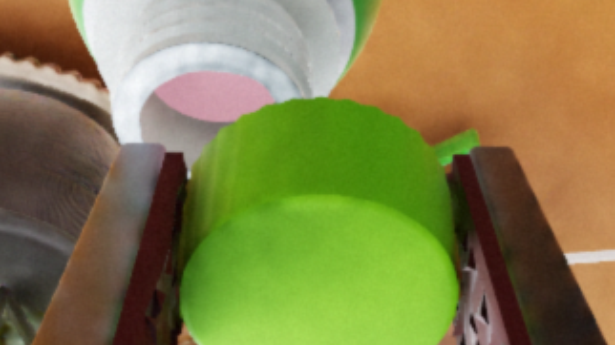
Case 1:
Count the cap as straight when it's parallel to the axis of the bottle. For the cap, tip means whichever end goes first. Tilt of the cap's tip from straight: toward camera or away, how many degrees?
Away, 5°
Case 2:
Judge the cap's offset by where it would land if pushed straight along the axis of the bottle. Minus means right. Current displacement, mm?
-13.7 mm
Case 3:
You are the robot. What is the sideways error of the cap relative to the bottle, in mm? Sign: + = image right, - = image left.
+13.7 mm
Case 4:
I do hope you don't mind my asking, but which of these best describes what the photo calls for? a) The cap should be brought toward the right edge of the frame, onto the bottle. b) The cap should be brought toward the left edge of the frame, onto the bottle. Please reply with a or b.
b
